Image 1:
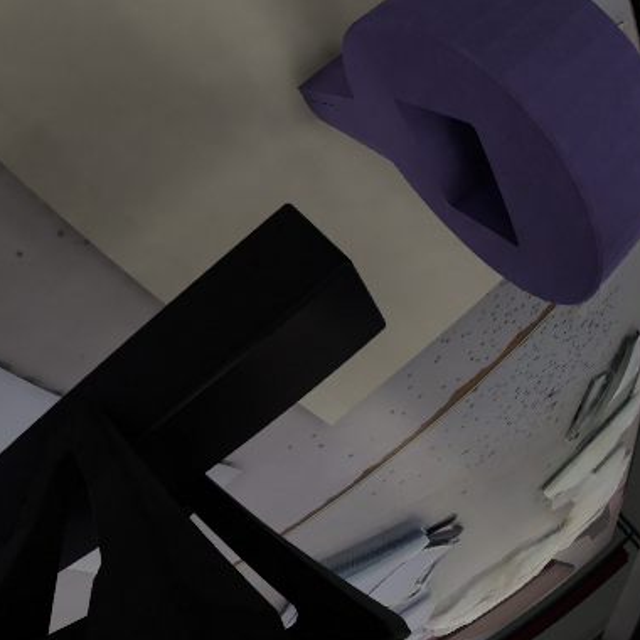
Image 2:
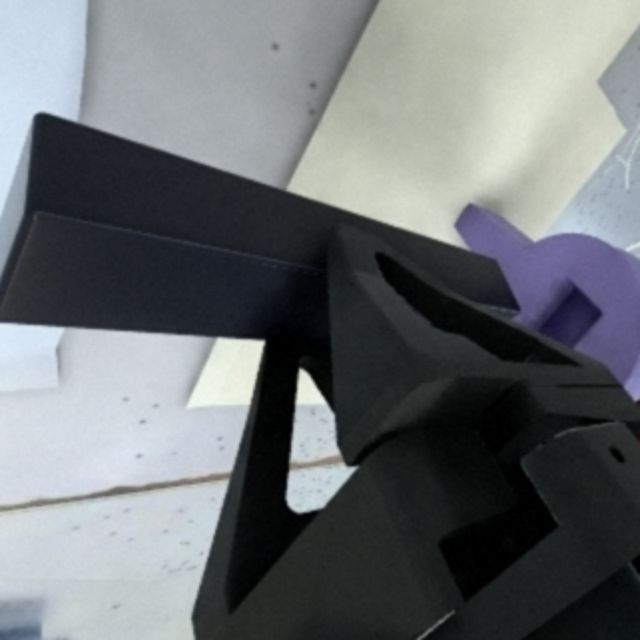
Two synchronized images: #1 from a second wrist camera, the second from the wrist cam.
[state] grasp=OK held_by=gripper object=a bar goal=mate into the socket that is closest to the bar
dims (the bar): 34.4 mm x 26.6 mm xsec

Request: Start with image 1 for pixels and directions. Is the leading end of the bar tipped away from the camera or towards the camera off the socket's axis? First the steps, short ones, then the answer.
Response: If it were straight, the bar would be seen about 87° from end-on
It's seen about 84° from end-on
Its tail end leans 87 - 84 = 3° towards the camera, so its leading end points away from the camera
Answer: Away
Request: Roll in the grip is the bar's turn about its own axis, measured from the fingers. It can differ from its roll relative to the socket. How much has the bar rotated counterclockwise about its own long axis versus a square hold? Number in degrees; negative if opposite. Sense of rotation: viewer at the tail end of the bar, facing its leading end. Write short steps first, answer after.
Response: Across its leading end, its midline runs from (312, 236) to (374, 297)
Square in the fingers, that would run from (317, 243) to (369, 290)
So it's rolled about 13° clockwise
Answer: -13
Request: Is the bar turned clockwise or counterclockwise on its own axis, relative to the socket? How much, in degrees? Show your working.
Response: Across its leading end, its midline runs from (312, 236) to (374, 297)
Matched to the socket, that would run from (318, 244) to (369, 289)
So it's rolled about 15° clockwise
Answer: 15° clockwise
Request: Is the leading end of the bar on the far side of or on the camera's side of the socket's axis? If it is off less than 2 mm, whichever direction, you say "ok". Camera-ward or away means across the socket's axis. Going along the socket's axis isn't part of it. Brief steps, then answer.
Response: Image 1: leading end at (341, 265), socket at (459, 172)
Image 2: leading end at (480, 307), socket at (556, 322)
Let g be the gap along the axis, d the offset away from image 1's camera, and s the offset downward in image 1
s ≈ -1.9 mm
In image 1 it looks 37.1 mm out along the axis: 0.93 g + 0.36 d = 37.1
In image 2 it looks 31.6 mm out along the axis: 0.54 g + 0.84 d - 0.09 s = 31.6
Solving: g = 33.8 mm, d = 15.7 mm
Answer: Far side
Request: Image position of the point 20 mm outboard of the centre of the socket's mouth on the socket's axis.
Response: (396, 228)
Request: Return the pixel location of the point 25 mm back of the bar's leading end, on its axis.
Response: (265, 329)
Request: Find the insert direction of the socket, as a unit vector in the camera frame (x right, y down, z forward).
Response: [0.76, -0.65, -0.08]
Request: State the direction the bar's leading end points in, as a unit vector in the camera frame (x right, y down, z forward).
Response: [0.76, -0.65, -0.02]
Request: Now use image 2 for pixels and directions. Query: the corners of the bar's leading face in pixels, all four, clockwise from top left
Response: (442, 302), (497, 257), (523, 312), (463, 355)
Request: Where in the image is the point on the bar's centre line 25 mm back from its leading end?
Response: (439, 299)
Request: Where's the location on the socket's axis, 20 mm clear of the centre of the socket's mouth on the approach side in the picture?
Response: (530, 317)
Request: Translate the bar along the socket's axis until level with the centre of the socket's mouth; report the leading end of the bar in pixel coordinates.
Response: (527, 316)
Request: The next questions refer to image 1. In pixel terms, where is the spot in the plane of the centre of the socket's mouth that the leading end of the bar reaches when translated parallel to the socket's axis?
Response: (437, 180)
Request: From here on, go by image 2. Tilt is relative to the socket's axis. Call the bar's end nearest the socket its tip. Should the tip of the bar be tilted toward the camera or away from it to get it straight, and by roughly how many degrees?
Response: Toward the camera, 3°
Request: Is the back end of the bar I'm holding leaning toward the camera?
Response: Yes.
